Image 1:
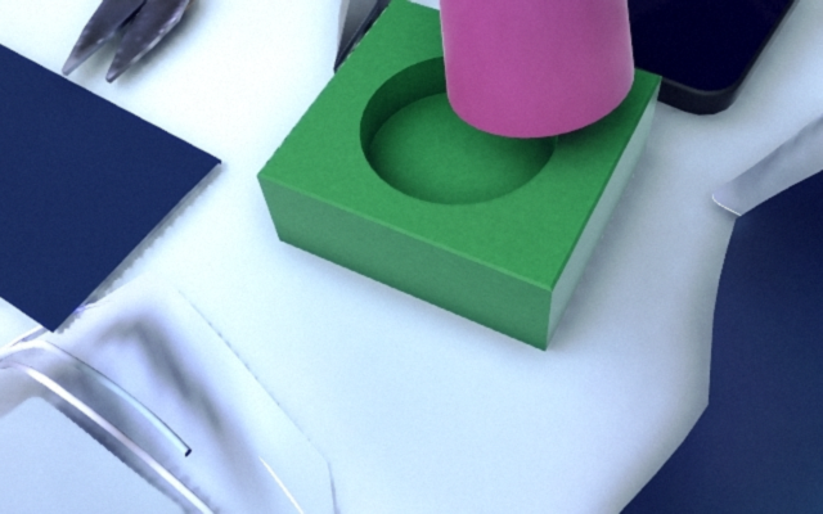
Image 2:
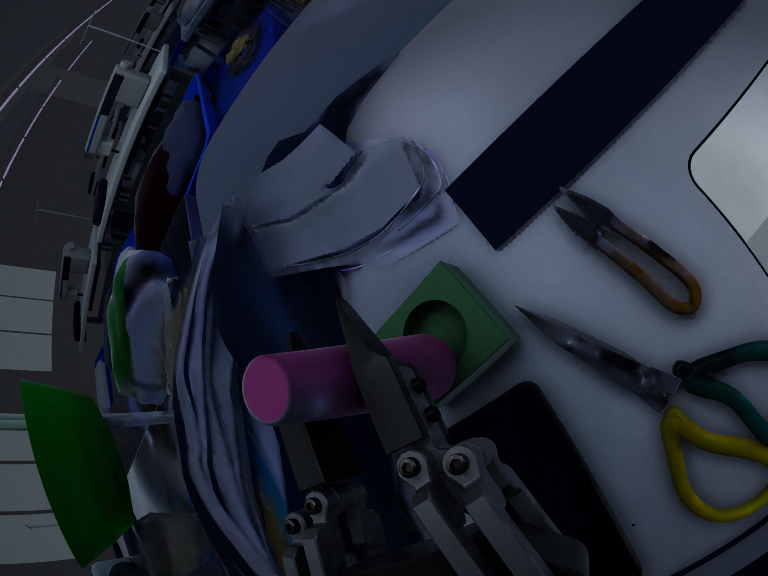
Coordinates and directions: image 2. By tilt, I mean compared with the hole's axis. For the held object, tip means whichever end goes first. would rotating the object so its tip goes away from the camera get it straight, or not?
no
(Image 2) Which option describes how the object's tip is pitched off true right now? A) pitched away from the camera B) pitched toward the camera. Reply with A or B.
A
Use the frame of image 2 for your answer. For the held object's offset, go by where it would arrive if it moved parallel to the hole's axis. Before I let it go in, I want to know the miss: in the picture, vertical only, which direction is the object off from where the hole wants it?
Down
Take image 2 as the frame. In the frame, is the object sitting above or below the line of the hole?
Below
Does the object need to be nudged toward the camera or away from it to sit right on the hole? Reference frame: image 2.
Toward it
